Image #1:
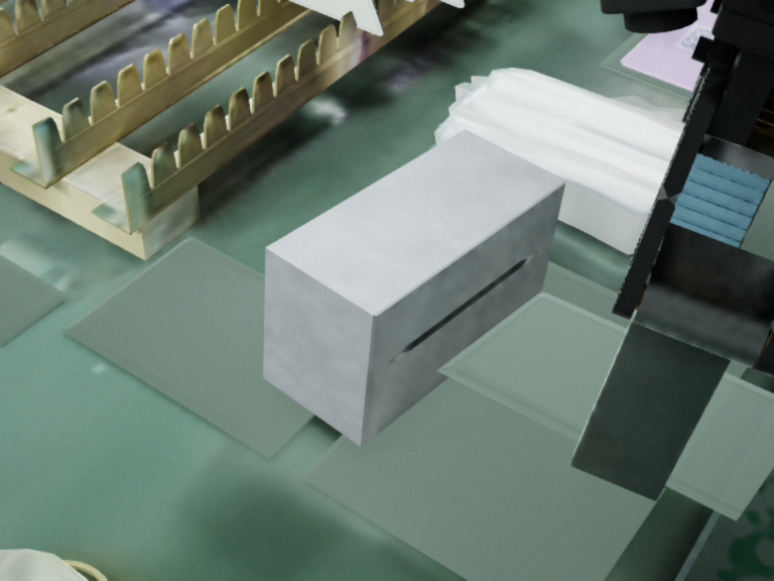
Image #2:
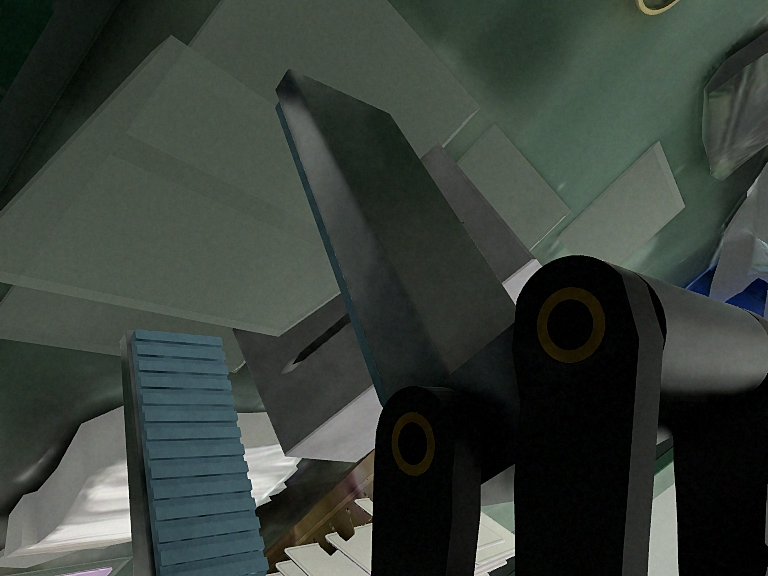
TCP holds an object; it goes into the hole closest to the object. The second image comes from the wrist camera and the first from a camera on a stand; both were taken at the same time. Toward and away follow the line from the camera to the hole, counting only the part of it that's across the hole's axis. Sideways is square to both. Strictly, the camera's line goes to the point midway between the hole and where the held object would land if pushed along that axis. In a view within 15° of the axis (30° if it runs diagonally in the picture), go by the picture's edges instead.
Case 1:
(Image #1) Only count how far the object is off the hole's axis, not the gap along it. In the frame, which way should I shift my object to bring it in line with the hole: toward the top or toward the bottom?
top
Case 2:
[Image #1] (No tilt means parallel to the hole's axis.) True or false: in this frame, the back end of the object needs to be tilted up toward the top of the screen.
False
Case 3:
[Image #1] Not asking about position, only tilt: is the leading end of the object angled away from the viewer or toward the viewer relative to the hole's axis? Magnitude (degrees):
Toward, 1 degree
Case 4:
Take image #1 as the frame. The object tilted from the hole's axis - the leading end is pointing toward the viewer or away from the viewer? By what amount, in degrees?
Toward, 1 degree
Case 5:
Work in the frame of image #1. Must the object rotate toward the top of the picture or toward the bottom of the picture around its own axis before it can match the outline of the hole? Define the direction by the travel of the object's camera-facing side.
Down
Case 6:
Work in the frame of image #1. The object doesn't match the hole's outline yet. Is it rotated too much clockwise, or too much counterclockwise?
It's rotated too much clockwise.
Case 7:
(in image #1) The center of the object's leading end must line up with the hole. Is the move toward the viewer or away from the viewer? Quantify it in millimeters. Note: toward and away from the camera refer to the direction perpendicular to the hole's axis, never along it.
Away, 3 mm
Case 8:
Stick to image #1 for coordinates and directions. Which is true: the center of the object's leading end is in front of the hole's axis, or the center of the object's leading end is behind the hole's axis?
In front
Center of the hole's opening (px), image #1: (468, 303)
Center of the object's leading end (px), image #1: (492, 328)
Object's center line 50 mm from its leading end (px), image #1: (640, 397)
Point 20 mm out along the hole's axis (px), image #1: (520, 334)
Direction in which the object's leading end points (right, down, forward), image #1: [-0.81, -0.38, 0.44]
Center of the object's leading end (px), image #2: (355, 282)
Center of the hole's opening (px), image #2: (367, 302)
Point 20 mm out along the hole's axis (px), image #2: (331, 283)
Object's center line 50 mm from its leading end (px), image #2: (230, 235)
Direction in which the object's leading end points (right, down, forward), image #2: [0.52, 0.20, 0.83]
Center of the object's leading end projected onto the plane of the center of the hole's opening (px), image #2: (376, 294)
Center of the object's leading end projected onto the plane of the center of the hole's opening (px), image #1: (461, 309)
